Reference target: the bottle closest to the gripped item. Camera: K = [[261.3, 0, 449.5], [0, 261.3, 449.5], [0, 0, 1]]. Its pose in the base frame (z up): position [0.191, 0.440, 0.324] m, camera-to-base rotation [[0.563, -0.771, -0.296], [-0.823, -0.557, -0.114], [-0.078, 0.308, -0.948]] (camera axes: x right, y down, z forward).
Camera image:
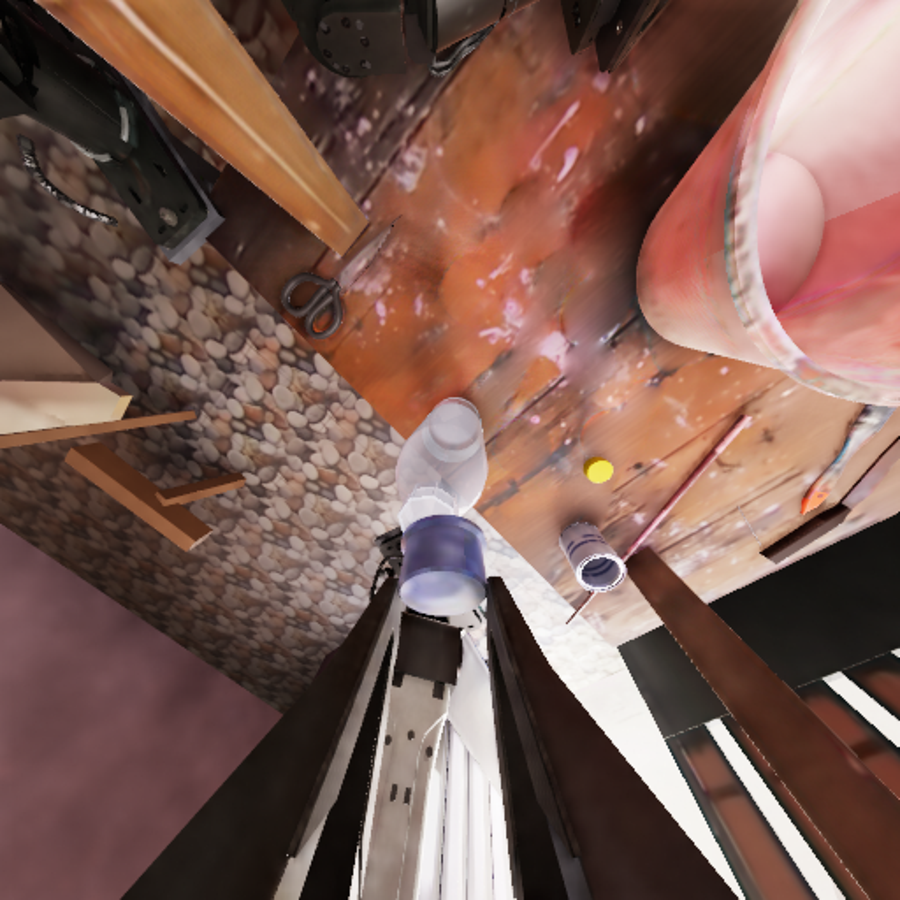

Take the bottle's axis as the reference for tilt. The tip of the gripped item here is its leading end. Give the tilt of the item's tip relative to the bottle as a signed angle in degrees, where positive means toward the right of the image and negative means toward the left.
-7°
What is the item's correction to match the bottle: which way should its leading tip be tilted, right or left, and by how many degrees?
Right, 7 degrees
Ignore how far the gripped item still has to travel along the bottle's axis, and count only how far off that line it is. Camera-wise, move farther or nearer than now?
Farther
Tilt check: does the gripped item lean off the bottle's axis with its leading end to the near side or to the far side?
Near side
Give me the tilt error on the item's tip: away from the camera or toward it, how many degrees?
Toward the camera, 15°
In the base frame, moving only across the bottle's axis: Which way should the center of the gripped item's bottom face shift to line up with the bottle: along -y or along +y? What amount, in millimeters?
6.8 mm +y
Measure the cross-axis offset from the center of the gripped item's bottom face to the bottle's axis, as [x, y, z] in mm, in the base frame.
[-6.3, 6.8, 0.0]
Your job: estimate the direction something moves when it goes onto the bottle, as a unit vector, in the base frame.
[0.00, 0.00, -1.00]
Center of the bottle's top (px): [427, 521]
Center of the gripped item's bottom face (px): [444, 543]
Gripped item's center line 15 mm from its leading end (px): [443, 580]
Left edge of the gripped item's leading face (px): [401, 538]
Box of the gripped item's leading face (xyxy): [401, 514, 486, 567]
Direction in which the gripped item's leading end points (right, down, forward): [0.00, -0.56, 0.83]
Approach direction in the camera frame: [0.08, -0.31, 0.95]
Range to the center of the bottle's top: 12.4 cm
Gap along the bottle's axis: 16.3 mm
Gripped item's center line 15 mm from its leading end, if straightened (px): [439, 572]
